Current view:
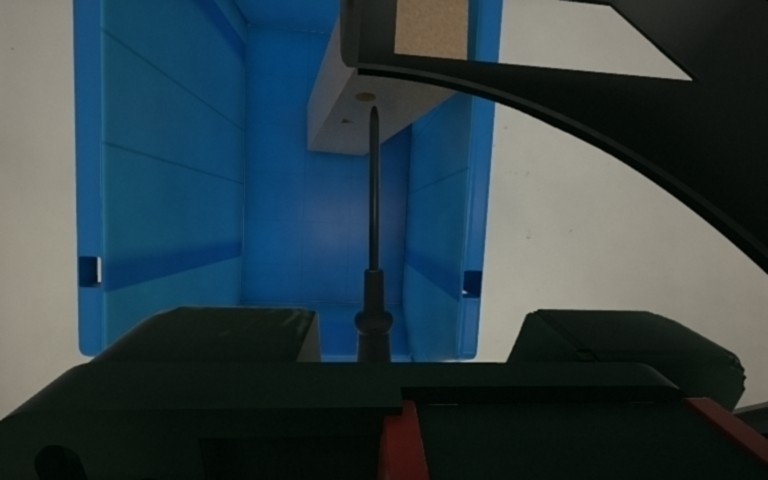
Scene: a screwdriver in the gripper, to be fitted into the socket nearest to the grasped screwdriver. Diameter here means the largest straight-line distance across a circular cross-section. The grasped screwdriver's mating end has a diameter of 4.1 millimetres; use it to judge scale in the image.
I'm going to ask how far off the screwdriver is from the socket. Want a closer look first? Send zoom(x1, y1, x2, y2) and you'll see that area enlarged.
zoom(310, 70, 440, 200)
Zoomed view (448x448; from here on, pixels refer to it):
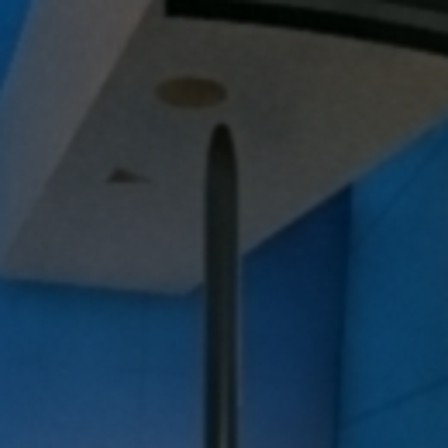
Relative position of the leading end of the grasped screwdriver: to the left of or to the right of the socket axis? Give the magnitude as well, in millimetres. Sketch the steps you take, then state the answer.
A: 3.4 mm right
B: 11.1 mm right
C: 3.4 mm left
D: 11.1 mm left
Leading end at (221, 124), socket at (191, 93)
Gap along the axis ≈ 3.9 mm
Pushed straight in, it lands at (221, 88)
Its miss has a component of 30.4 px to the right
Scale that way ≈ 8.85 px/mm
Offset = 30.4 / 8.85 = 3.4 mm
Final answer: A
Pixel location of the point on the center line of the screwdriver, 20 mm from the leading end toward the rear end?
(221, 305)
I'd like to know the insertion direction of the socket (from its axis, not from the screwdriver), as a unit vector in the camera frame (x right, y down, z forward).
[0.01, -1.00, -0.07]
